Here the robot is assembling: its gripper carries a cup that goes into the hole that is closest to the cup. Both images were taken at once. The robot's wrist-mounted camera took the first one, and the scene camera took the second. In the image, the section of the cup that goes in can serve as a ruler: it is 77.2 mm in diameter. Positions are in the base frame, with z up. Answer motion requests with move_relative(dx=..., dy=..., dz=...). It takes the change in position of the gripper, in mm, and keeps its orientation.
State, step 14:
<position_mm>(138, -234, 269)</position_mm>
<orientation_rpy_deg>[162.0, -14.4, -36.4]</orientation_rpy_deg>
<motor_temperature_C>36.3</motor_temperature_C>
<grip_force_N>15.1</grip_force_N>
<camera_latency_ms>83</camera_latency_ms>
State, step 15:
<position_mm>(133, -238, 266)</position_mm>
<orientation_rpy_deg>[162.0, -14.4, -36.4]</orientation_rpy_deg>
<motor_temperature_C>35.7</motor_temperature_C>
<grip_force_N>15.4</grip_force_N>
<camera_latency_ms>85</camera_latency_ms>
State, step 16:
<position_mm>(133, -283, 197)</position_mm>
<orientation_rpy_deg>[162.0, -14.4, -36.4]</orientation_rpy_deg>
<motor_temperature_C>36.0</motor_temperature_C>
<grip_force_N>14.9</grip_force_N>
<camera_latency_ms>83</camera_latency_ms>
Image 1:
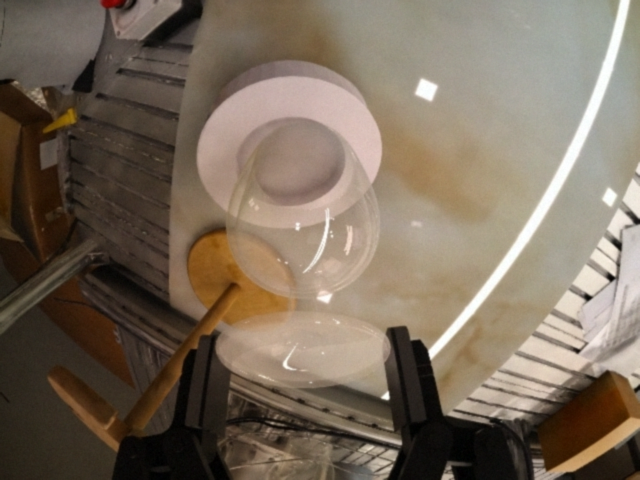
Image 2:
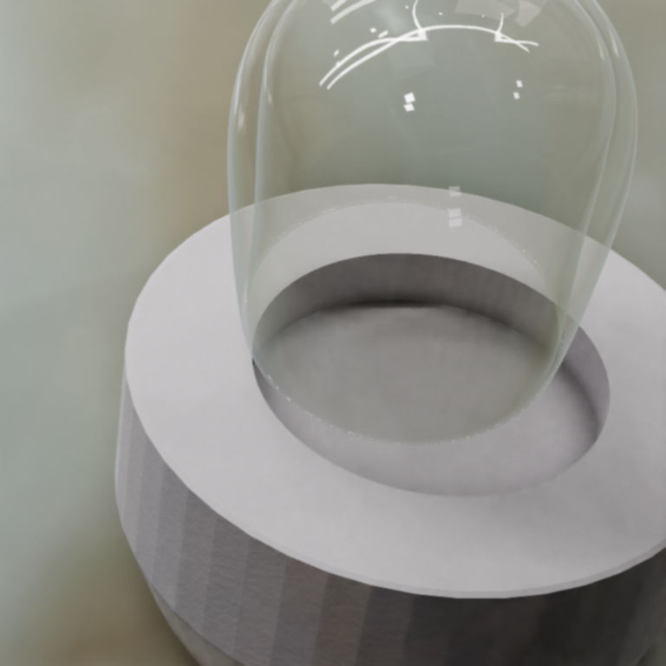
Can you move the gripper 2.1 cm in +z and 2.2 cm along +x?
move_relative(dx=22, dy=0, dz=21)
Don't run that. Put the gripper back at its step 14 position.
move_relative(dx=5, dy=49, dz=72)
